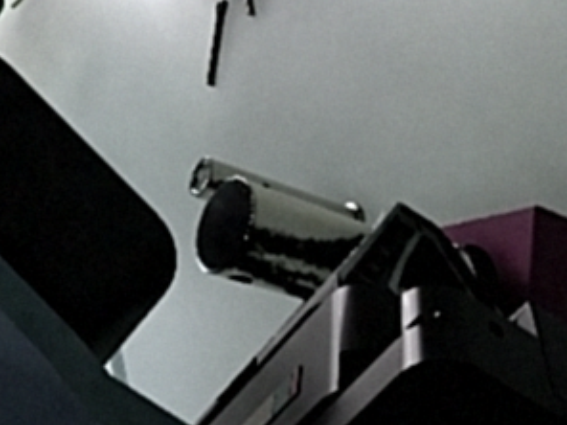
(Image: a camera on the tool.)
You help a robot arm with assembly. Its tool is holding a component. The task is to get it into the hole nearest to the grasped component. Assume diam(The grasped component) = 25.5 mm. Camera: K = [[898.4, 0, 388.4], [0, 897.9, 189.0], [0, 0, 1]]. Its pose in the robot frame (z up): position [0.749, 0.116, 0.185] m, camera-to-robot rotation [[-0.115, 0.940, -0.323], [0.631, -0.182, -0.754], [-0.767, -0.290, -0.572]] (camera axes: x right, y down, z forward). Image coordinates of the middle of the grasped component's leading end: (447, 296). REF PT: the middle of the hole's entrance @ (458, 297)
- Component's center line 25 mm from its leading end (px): (370, 272)
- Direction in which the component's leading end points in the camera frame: [0.72, 0.29, 0.62]
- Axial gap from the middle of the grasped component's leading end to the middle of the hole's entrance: 0.0037 m
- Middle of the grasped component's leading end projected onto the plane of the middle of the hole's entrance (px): (458, 299)
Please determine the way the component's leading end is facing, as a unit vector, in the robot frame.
[-0.01, -0.07, -1.00]
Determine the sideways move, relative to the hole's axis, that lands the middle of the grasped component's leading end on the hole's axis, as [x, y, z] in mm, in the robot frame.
[-0.7, -0.1, 0.0]
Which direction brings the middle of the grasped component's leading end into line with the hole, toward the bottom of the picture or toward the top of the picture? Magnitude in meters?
0.0006 m up
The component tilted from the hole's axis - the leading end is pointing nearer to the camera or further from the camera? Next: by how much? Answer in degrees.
4° further
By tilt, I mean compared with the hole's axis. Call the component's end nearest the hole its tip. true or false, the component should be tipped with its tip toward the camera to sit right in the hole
true
